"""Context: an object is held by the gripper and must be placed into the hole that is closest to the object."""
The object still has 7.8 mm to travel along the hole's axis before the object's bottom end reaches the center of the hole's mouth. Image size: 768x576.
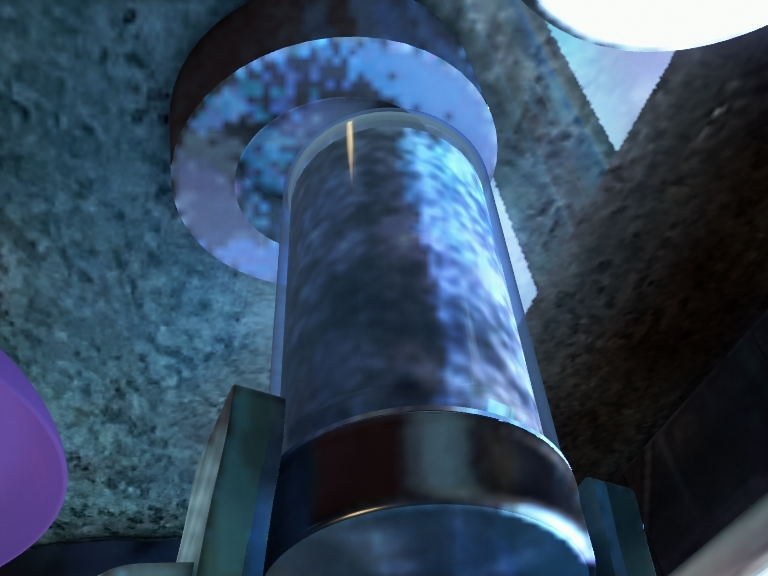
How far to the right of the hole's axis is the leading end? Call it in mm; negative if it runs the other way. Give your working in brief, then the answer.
Leading end at (386, 193), hole at (339, 181)
Gap along the axis ≈ 7.8 mm
Pushed straight in, it lands at (379, 168)
Its miss has a component of 42.4 px to the right
Scale that way ≈ 4.61 px/mm
Offset = 42.4 / 4.61 = 9.2 mm
Final answer: +9.2

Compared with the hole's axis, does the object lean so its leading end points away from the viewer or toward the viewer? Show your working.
If it were straight, the object would be seen about 44° from end-on
It's seen about 35° from end-on
Its back end leans 44 - 35 = 9° toward the viewer, so its leading end points away from the viewer
Final answer: away

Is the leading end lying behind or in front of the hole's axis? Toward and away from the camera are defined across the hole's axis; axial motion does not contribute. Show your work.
Leading end at (386, 193), hole at (339, 181)
Gap along the axis ≈ 7.8 mm
Pushed straight in, it lands at (379, 168)
Its miss has a component of 3.5 px toward the viewer
Scale that way ≈ 3.41 px/mm
Offset = 3.5 / 3.41 = 1.0 mm
Final answer: in front
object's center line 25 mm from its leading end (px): (393, 268)
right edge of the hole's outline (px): (439, 157)
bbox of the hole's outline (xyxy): [235, 96, 439, 252]
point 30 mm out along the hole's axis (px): (361, 285)
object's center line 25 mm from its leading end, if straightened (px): (409, 282)
